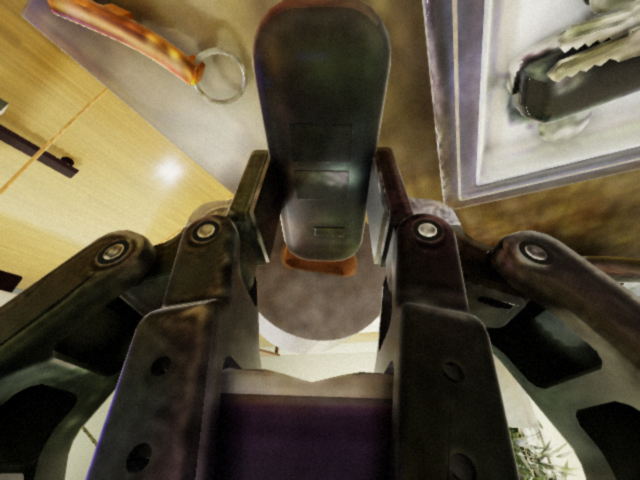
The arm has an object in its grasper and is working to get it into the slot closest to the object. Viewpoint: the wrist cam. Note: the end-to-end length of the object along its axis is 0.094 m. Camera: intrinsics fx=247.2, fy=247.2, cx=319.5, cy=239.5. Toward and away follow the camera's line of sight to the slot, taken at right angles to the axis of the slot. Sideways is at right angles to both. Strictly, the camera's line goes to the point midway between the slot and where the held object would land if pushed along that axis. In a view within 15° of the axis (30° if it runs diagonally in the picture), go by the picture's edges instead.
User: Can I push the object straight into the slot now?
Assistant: Not yet. Tilt the object's rear end 16° to the right and 5° nearer to the camera, pivoting on its leading end. Move the object 2.3 mm further from the camera. Then guide it straight in.
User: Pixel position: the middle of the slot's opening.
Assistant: [319, 258]
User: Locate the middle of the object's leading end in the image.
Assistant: [323, 255]
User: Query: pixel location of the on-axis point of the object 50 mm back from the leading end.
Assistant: [322, 167]
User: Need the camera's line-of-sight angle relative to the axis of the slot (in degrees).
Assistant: 30°
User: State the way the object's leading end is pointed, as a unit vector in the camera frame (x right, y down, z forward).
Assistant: [0.02, 0.67, 0.74]
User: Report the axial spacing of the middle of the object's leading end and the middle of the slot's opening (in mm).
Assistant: 8.3 mm
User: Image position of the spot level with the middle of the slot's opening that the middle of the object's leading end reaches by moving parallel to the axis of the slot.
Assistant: [320, 262]
